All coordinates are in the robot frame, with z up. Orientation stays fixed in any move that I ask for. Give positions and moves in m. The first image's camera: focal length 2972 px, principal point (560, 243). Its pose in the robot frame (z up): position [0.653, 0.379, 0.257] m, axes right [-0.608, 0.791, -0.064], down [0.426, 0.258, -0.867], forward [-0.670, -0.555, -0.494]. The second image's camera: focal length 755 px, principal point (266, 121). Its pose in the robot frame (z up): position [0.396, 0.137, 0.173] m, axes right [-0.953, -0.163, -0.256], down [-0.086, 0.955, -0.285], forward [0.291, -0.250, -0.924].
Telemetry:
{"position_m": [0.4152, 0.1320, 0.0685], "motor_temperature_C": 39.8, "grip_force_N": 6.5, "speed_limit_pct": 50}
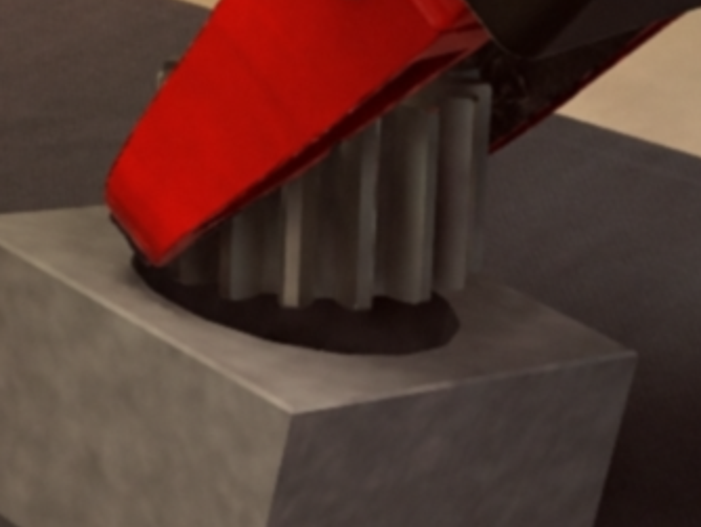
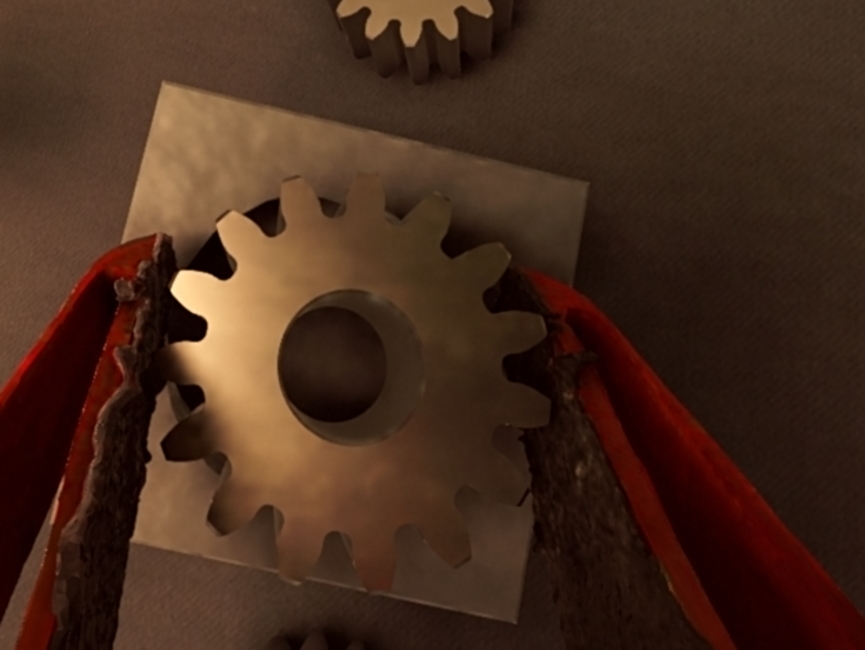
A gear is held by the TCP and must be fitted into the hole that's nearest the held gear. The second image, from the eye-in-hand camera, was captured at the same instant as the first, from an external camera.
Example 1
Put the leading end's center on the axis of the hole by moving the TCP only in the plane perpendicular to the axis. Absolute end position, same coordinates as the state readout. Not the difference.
[0.4166, 0.1308, 0.0692]
